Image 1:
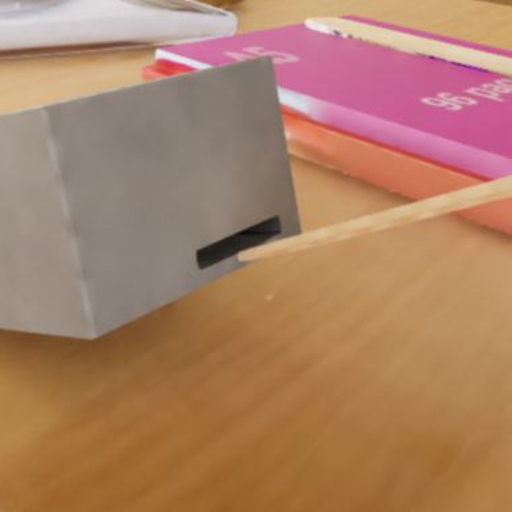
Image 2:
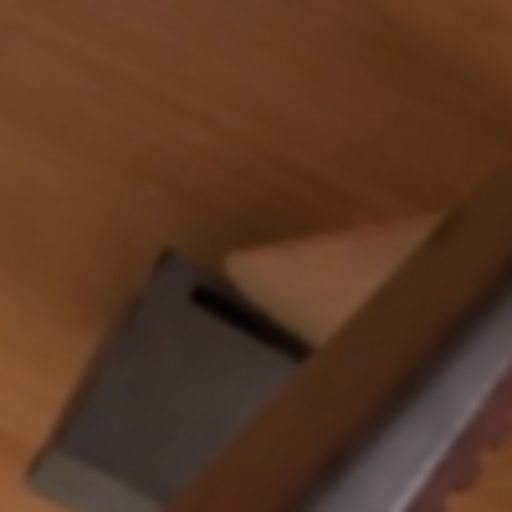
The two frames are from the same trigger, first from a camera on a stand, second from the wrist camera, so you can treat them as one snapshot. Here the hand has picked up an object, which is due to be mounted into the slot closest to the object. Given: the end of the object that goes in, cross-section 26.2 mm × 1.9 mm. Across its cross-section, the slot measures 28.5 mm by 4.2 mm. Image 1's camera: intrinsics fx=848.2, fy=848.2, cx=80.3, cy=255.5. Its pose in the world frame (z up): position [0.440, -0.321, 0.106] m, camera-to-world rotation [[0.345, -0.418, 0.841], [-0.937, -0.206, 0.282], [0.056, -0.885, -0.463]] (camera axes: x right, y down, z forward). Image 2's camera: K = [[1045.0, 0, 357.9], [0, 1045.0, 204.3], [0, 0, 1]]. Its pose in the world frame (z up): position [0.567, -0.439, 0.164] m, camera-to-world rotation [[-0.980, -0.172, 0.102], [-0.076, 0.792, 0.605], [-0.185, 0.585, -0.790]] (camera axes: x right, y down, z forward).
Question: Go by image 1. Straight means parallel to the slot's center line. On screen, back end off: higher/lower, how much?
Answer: Higher, 10.5°

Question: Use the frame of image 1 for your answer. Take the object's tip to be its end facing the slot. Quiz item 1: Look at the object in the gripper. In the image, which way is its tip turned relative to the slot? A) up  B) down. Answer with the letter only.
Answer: B

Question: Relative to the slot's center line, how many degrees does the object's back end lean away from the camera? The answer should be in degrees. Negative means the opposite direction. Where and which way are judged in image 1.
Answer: -11.8

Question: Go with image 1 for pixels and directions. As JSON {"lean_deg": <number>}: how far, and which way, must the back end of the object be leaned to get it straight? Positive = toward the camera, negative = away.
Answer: {"lean_deg": -11.8}

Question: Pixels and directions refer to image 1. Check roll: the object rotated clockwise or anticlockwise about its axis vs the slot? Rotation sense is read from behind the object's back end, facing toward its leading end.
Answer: clockwise

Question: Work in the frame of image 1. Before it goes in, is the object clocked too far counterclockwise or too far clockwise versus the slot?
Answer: clockwise

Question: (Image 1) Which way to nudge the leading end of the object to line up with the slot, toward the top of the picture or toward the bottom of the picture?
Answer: up

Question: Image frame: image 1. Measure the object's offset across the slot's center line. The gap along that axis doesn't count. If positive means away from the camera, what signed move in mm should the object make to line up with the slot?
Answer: -2.7 mm

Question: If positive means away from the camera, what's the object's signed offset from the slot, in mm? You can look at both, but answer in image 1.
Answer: +2.7 mm
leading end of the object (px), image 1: (260, 253)
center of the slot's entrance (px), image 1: (240, 241)
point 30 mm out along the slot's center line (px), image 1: (372, 240)
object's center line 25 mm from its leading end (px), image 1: (350, 229)
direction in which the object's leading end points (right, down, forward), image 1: [-0.47, 0.18, 0.86]
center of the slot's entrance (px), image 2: (258, 328)
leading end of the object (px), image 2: (261, 304)
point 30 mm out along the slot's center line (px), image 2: (317, 280)
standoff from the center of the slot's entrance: 3.0 mm
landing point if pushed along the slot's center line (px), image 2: (256, 308)
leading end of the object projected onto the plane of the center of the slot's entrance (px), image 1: (249, 253)
